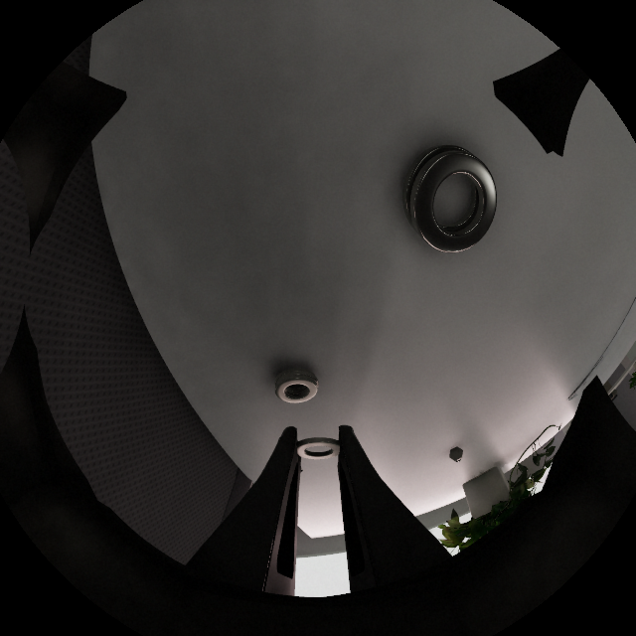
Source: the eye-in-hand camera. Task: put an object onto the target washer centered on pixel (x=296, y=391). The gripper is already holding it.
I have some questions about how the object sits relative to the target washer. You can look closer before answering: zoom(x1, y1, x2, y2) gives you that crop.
zoom(260, 350, 370, 460)
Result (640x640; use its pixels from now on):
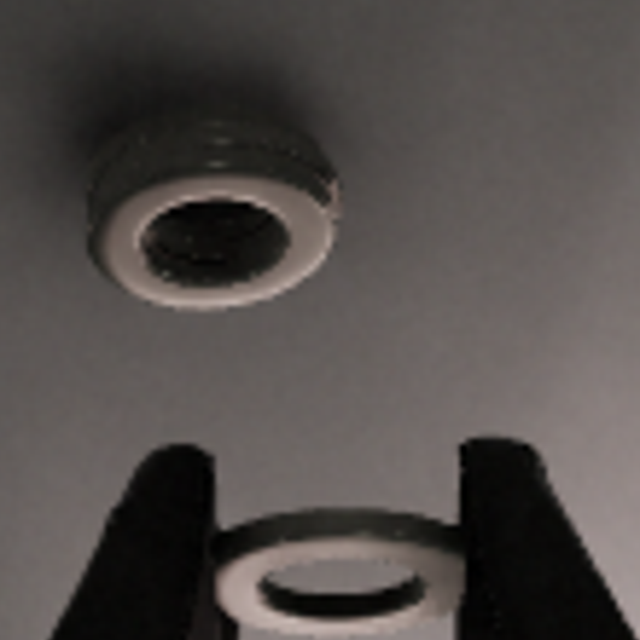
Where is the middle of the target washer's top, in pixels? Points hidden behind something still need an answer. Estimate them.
(212, 243)
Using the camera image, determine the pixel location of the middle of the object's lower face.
(339, 565)
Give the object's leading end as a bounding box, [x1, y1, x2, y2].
[193, 506, 484, 614]
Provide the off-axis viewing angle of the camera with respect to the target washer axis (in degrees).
54
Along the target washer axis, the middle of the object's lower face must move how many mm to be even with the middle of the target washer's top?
27.5 mm
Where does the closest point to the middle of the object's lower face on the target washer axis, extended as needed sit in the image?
(245, 564)
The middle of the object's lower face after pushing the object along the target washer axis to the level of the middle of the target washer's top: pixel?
(293, 250)
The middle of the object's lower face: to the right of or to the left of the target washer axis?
Right
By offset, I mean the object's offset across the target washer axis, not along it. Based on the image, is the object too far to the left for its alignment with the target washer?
No
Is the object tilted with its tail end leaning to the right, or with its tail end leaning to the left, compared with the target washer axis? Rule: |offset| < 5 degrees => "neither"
Left
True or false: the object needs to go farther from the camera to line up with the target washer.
False
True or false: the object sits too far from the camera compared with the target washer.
True
